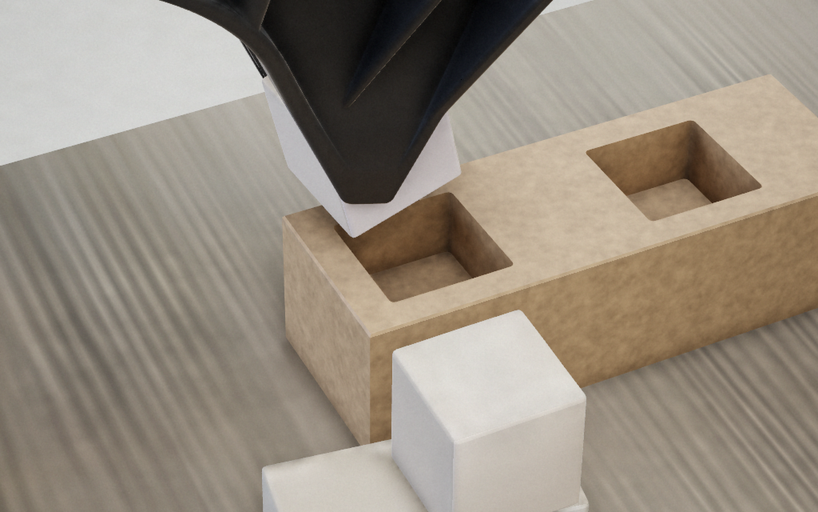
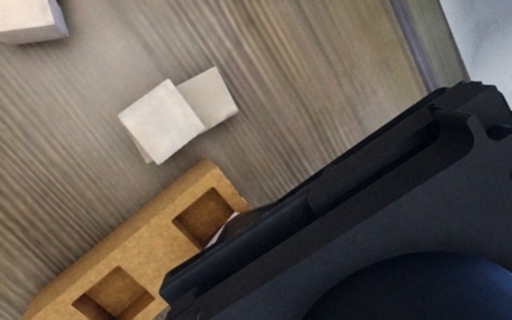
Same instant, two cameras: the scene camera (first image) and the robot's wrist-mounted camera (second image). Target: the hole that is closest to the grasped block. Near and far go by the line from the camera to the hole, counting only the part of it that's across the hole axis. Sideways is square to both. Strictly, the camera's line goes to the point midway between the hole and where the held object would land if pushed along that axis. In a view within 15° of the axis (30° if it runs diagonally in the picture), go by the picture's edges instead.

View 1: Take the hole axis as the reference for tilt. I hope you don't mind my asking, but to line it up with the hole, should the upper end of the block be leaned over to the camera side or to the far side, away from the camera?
Far side
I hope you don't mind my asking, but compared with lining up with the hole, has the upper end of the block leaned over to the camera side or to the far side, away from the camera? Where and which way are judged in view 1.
Camera side
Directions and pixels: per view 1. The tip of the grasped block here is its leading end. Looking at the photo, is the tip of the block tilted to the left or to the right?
To the right.
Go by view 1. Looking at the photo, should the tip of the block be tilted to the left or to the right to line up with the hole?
To the left.
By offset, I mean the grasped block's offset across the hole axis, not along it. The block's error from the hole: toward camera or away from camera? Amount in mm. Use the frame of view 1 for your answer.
Away from camera, 17 mm.
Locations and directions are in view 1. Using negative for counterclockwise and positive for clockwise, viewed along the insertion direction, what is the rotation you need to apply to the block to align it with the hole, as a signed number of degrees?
+5°
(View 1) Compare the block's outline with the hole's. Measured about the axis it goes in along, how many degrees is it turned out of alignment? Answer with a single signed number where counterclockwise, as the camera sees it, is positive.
+5 degrees
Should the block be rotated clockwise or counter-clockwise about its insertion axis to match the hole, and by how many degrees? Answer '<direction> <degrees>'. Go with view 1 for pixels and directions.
clockwise 5
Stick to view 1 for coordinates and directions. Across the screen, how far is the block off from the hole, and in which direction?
11 mm to the left
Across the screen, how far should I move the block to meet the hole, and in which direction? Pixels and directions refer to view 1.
11 mm to the right
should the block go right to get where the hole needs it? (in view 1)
yes
